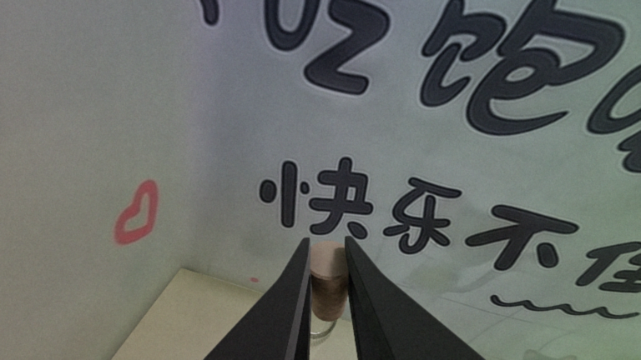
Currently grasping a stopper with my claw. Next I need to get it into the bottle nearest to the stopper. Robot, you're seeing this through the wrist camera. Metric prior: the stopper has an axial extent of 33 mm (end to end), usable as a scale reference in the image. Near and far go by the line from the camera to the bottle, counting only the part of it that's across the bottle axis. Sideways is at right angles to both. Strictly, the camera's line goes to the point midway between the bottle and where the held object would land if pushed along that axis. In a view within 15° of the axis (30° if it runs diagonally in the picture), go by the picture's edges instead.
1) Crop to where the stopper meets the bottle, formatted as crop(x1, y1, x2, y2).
crop(270, 230, 400, 360)
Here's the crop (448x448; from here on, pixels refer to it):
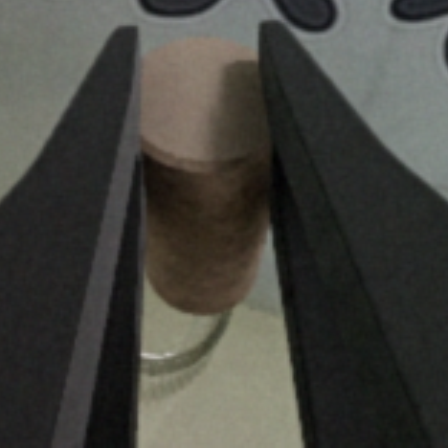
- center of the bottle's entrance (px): (148, 264)
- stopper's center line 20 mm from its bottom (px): (204, 167)
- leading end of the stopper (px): (201, 263)
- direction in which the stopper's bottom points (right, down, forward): [0.00, 0.89, 0.46]
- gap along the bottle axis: 2.5 mm

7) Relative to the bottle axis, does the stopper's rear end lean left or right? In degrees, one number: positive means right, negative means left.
-18
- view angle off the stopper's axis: 35 deg
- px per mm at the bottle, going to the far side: 6.5

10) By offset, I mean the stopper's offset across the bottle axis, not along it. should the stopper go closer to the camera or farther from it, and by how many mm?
closer to the camera, 3.7 mm

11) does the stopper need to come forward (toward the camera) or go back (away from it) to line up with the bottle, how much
forward, 3.7 mm
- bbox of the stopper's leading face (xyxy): [144, 213, 259, 319]

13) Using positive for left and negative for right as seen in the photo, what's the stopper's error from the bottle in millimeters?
-6.4 mm
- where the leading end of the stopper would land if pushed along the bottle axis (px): (196, 271)
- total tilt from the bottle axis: 18 deg
